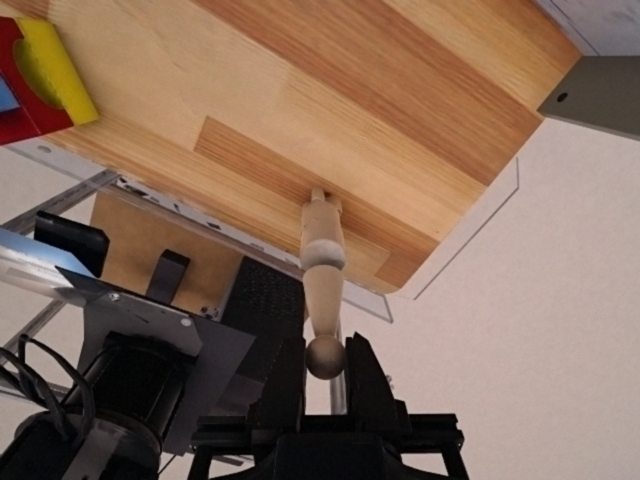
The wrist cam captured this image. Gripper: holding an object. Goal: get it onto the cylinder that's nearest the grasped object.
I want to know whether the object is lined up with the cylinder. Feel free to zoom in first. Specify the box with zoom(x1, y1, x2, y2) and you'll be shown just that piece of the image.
zoom(200, 170, 420, 390)
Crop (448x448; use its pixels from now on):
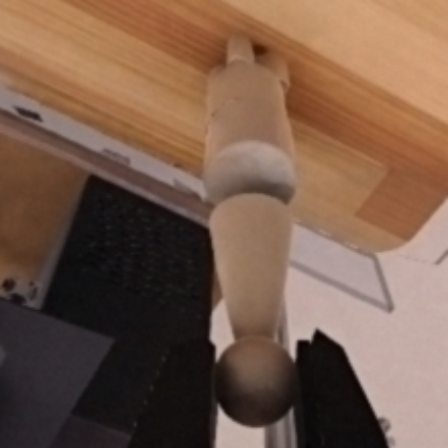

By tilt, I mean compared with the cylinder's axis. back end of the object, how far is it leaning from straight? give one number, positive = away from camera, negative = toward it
+10°

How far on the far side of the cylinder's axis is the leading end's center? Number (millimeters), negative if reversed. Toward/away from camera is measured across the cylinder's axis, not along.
+7.8

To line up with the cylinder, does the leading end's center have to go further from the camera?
No

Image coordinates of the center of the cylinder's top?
[250, 183]

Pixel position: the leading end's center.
[251, 223]

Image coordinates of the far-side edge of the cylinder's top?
[251, 221]

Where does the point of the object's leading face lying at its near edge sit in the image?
[250, 192]

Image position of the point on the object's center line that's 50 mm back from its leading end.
[255, 378]

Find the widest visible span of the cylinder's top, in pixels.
95 px

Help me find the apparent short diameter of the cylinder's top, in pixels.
79 px

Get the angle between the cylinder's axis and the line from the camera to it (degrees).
33°

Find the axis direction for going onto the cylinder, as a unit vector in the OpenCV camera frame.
[-0.01, -0.50, 0.87]

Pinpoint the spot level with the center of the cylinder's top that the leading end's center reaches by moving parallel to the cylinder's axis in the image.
[250, 204]

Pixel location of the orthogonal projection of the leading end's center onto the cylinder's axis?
[251, 201]
